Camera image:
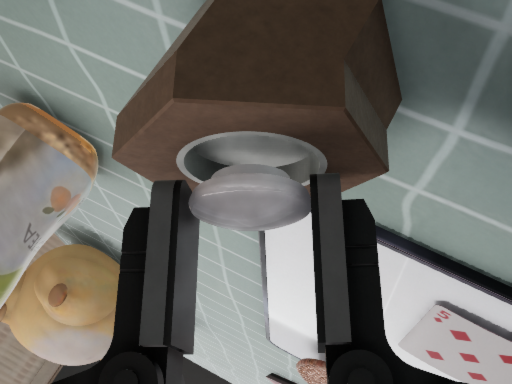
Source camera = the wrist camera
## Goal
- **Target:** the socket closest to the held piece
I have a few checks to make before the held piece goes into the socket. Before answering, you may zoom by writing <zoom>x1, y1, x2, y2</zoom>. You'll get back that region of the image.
<zoom>120, 60, 350, 290</zoom>
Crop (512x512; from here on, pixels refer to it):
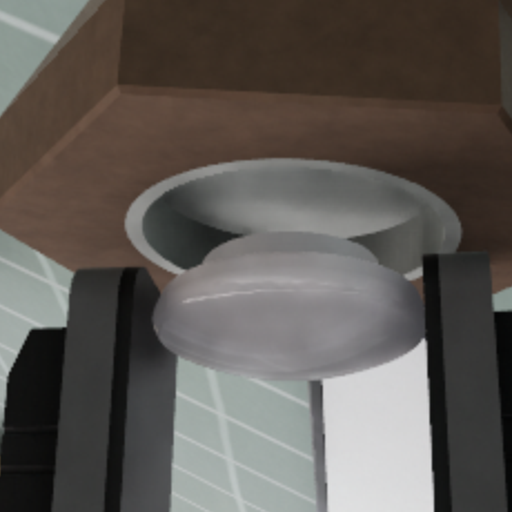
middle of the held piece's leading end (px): [290, 267]
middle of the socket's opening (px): [293, 236]
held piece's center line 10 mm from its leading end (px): [290, 353]
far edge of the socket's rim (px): [291, 291]
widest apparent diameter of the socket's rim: 302 px
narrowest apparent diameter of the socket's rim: 124 px
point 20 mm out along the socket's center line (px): [287, 407]
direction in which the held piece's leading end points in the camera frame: [0.00, -0.93, 0.37]
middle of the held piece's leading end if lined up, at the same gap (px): [292, 274]
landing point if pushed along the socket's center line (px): [291, 229]

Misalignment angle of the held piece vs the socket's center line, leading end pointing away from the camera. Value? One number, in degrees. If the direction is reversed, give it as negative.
0.2

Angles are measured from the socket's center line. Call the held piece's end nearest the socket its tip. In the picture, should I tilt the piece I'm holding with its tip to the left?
No

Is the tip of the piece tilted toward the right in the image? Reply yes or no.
no

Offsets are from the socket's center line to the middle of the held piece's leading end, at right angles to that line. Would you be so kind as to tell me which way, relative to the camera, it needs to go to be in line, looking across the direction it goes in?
Away from the camera

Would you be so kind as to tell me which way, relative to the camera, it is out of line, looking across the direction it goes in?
Toward the camera
